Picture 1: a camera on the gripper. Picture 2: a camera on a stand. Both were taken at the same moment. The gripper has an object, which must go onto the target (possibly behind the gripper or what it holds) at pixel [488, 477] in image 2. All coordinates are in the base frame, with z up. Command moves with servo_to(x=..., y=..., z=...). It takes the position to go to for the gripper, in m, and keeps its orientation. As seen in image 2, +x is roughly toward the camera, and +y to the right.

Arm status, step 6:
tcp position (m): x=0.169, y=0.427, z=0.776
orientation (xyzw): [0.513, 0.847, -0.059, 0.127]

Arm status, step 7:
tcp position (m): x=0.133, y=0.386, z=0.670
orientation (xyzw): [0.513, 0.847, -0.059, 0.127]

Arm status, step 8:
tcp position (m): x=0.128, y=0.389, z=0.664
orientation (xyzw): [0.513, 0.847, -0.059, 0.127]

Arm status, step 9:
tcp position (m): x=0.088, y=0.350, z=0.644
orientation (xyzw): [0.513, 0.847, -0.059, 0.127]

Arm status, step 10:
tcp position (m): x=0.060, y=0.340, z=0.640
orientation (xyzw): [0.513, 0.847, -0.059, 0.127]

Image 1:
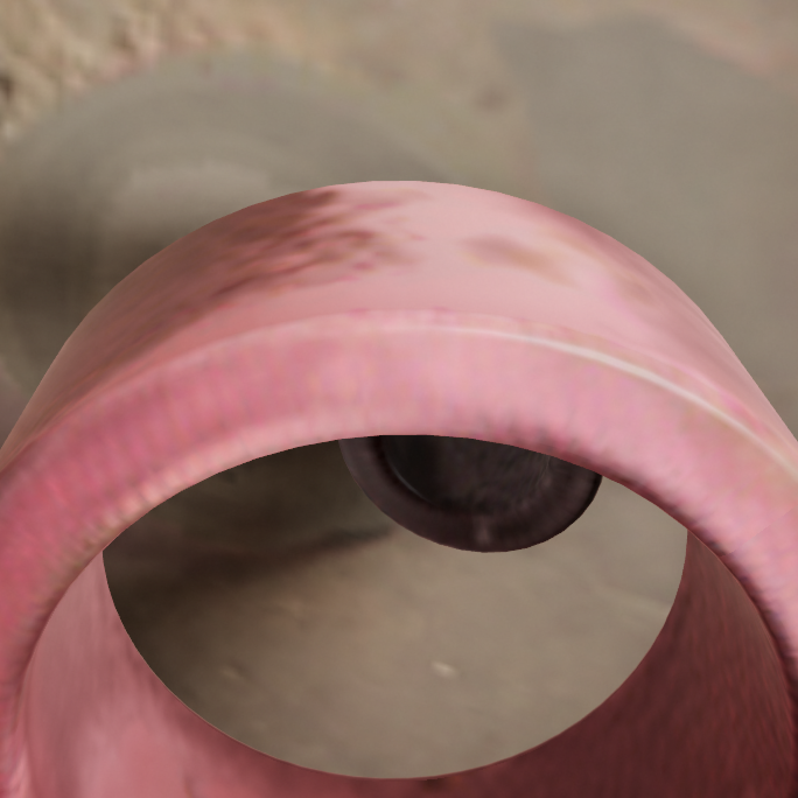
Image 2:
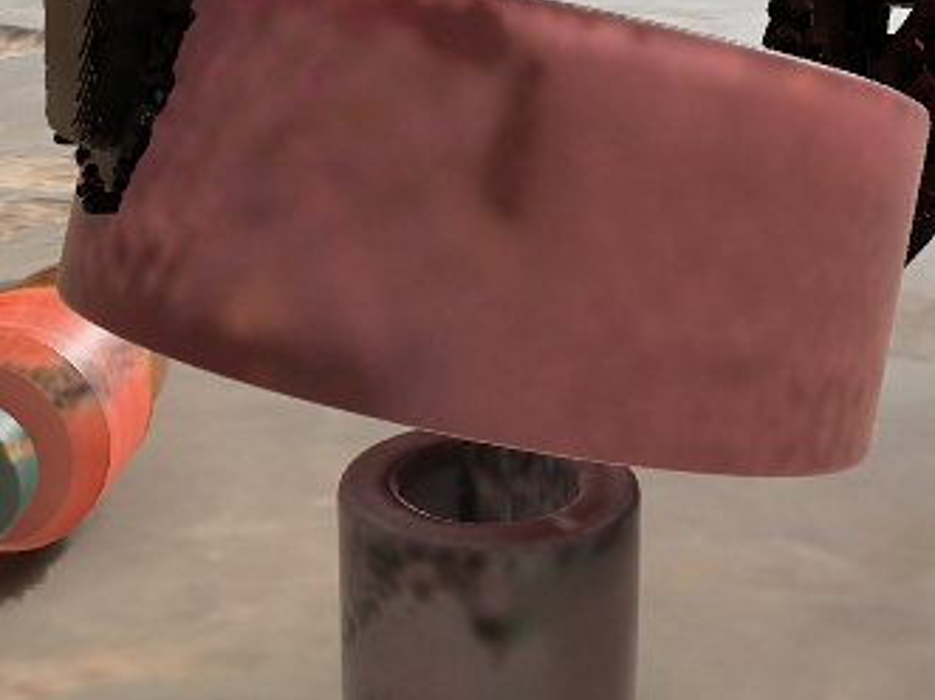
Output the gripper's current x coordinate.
0.060 m

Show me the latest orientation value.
[0.513, 0.847, -0.059, 0.127]

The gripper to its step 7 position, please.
servo_to(x=0.133, y=0.386, z=0.670)
